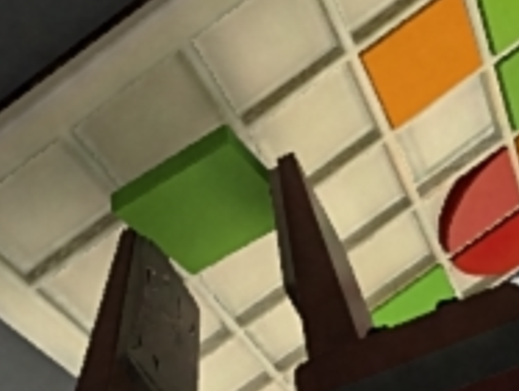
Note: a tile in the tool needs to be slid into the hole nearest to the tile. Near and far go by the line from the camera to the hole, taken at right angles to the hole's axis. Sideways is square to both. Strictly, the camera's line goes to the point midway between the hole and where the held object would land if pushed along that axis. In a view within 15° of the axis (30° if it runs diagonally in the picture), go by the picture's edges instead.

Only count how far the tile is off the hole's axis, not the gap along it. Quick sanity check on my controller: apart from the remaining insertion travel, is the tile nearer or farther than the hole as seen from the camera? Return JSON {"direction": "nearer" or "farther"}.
{"direction": "farther"}
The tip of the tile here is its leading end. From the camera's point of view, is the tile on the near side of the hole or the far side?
The far side.
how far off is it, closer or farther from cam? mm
farther, 4.3 mm
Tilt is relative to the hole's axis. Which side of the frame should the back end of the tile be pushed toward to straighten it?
Right
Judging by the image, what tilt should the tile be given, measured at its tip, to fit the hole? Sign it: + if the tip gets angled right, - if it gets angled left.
-15.9°
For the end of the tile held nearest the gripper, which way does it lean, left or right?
left
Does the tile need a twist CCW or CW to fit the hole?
It needs an 8.6° twist CW.
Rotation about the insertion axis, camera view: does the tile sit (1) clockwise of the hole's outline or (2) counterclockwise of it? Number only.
2
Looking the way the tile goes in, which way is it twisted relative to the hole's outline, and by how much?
Counterclockwise, 8.6°
